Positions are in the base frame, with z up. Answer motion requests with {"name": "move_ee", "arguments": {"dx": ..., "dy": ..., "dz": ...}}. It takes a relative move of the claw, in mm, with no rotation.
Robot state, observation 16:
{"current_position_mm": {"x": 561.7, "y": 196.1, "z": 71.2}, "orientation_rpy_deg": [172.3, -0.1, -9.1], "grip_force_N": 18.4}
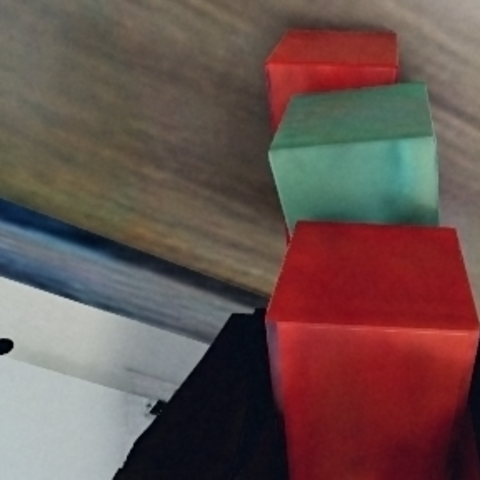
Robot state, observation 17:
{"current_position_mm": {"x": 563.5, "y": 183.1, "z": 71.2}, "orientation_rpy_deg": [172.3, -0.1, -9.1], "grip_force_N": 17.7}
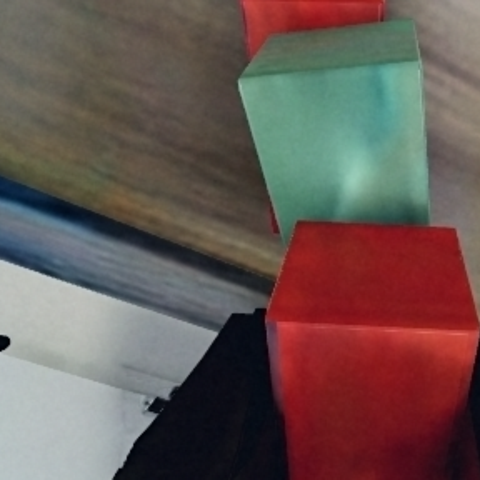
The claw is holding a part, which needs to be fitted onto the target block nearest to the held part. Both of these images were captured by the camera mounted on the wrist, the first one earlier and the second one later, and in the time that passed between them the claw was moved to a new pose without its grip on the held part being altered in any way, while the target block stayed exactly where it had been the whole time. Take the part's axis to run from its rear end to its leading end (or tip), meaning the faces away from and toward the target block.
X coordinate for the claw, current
563.5 mm
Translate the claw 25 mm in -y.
{"name": "move_ee", "arguments": {"dx": 0.0, "dy": -25.0, "dz": 0.0}}
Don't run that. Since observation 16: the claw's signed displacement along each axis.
{"x": 1.8, "y": -13.0, "z": 0.0}
